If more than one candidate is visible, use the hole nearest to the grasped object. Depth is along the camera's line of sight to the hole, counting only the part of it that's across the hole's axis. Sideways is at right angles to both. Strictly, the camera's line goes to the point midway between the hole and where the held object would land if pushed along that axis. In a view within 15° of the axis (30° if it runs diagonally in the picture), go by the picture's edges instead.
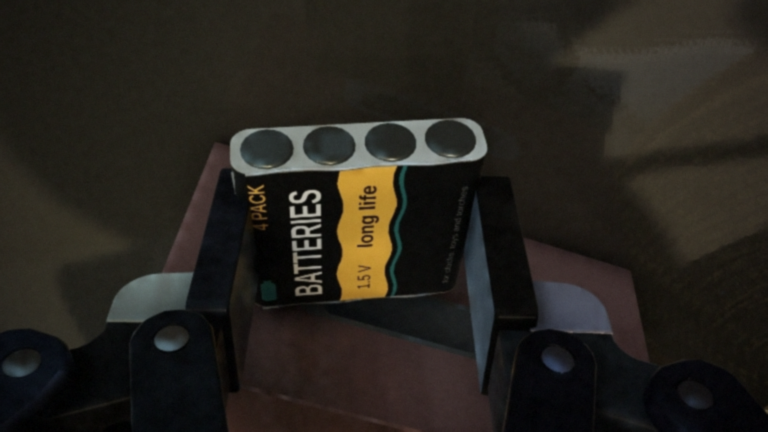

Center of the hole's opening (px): [417, 316]
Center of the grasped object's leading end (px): [354, 281]
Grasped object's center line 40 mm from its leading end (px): [359, 154]
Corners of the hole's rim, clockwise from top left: [325, 270], [507, 322], [508, 363], [318, 310]
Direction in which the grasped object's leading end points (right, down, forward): [-0.05, 0.63, 0.77]
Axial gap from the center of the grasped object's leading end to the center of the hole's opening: 7.2 mm
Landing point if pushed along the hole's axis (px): [345, 301]

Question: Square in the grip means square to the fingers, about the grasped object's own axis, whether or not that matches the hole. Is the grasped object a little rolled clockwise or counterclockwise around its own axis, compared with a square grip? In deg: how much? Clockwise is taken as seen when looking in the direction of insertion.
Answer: Counterclockwise, 7°

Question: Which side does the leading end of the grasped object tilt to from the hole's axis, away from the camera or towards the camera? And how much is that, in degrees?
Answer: Away, 11°

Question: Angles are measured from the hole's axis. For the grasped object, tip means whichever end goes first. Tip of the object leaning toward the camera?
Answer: No

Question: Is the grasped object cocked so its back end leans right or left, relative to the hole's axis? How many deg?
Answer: Left, 12°

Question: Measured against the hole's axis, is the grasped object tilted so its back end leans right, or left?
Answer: Left

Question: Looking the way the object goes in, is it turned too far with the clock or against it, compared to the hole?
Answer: Against it

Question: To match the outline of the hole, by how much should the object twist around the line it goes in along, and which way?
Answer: Clockwise, 14°.
